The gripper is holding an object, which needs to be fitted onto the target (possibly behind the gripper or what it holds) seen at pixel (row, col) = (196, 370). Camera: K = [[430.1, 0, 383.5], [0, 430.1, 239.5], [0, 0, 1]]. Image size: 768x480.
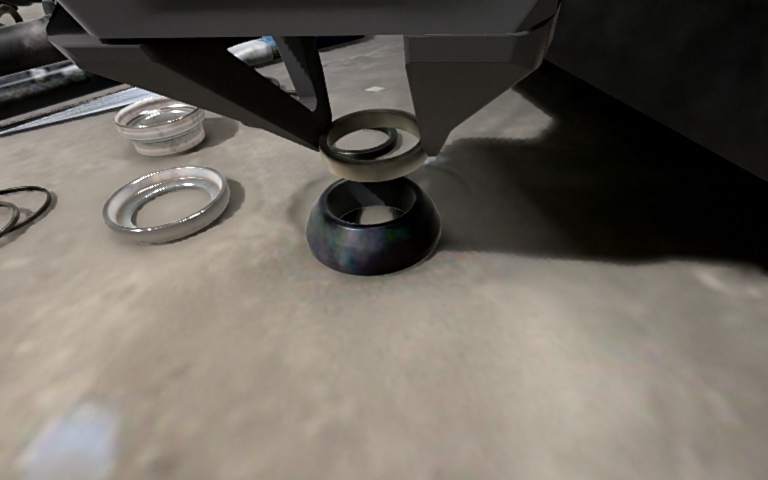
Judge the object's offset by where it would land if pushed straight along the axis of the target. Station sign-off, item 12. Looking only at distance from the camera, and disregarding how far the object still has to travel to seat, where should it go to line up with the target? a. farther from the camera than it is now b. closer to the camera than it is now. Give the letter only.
b

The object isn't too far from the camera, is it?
Yes, it is.

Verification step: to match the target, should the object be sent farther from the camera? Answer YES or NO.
NO

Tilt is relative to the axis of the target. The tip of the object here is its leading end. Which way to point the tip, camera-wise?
Toward the camera.

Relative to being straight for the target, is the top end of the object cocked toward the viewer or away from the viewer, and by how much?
Toward the viewer, 4°

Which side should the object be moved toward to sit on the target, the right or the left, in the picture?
left

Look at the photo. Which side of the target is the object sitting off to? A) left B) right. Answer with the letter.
B
